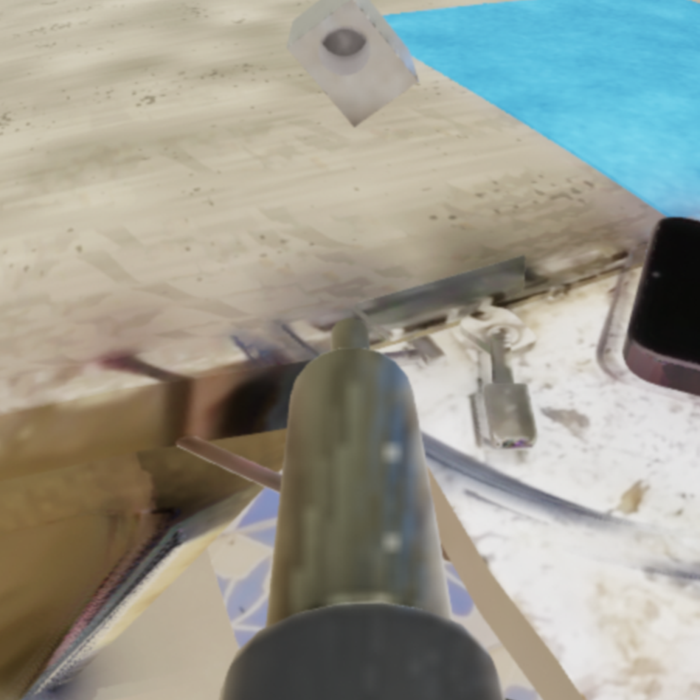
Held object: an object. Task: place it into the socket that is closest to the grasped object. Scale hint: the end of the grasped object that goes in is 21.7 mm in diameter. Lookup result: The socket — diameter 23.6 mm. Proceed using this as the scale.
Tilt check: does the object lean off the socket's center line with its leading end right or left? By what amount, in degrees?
Left, 1°

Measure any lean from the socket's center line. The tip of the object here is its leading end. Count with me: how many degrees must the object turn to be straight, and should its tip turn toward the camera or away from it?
13 degrees, toward the camera.

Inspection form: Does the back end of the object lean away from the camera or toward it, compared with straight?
The back end leans 13° toward the camera.

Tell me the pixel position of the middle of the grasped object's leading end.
x=349, y=334

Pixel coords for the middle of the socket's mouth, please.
x=344, y=51

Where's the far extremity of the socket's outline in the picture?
x=344, y=75

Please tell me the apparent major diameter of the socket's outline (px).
52 px

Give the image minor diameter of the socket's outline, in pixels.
49 px

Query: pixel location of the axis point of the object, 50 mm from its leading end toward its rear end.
x=355, y=481

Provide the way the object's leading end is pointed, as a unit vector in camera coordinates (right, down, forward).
[0.03, -0.31, 0.95]

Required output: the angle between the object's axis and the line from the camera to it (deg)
27°

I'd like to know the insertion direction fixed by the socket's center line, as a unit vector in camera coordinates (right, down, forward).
[0.04, -0.51, 0.86]

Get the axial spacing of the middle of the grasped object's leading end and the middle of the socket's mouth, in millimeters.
202.6 mm

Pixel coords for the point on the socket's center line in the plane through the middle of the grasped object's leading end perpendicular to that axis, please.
x=348, y=334

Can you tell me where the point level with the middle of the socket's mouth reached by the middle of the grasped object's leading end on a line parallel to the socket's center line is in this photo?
x=344, y=51

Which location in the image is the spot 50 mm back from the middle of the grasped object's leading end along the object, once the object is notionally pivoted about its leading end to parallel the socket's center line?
x=350, y=529
